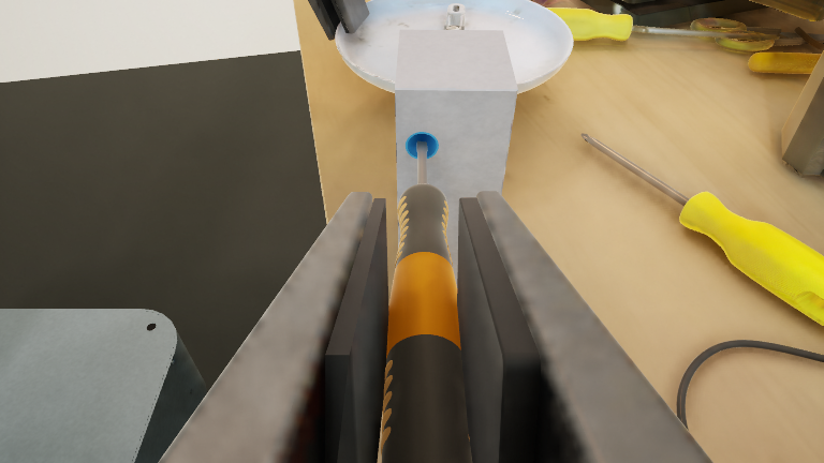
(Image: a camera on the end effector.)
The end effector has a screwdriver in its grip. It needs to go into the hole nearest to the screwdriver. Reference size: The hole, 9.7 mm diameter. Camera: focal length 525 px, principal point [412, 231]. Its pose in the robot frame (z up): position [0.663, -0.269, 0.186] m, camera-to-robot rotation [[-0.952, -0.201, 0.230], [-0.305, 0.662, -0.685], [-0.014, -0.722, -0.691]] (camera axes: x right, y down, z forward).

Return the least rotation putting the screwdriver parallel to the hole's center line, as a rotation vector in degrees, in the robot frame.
[-11, -3, -1]
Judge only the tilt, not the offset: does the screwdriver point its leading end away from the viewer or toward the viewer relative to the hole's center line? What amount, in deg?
11° away
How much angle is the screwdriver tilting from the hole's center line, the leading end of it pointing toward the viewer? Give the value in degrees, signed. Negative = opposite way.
-11
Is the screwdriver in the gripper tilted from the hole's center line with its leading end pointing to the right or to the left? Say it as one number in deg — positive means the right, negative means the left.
-1
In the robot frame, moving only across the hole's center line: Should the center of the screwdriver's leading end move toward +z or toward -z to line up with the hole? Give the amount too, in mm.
2.0 mm -z
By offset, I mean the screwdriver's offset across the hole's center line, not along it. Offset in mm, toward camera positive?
2.0 mm
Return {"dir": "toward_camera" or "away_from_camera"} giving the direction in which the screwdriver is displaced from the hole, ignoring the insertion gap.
{"dir": "toward_camera"}
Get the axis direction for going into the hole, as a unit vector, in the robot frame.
[0.29, -0.96, 0.00]
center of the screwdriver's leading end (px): [422, 142]
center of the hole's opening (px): [421, 146]
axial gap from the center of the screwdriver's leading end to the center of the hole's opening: 0.8 mm
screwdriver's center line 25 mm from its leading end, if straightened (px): [421, 190]
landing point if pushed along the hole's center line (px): [422, 141]
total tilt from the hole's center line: 12°
